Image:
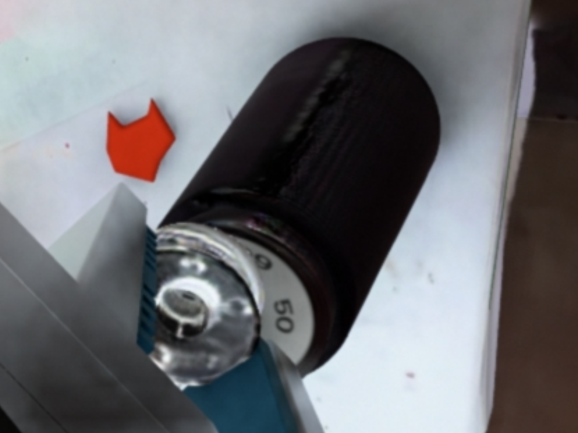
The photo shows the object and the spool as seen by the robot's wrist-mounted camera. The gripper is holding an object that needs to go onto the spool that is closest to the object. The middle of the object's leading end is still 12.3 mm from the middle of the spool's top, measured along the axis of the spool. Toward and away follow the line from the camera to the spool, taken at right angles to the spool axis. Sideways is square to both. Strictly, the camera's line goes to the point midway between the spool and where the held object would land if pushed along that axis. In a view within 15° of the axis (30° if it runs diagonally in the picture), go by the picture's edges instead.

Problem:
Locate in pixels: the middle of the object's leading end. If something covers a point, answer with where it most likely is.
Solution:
[194, 285]

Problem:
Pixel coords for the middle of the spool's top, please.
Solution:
[231, 312]

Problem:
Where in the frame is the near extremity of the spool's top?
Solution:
[280, 241]

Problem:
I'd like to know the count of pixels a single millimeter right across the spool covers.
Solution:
6.2

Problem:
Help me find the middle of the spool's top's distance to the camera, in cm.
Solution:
13.9 cm

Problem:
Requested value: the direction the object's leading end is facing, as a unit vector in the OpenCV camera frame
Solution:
[0.28, -0.38, 0.88]

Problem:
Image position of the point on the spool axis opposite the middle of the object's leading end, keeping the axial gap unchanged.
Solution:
[208, 349]

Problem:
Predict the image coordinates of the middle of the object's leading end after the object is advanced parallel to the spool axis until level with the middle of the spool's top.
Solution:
[218, 252]

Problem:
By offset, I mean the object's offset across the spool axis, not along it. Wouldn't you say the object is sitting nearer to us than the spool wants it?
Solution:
Yes

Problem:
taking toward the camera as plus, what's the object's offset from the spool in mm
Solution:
+8 mm

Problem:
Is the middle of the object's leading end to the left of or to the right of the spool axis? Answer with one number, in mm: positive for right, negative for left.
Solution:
-7

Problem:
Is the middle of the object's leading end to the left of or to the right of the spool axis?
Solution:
Left
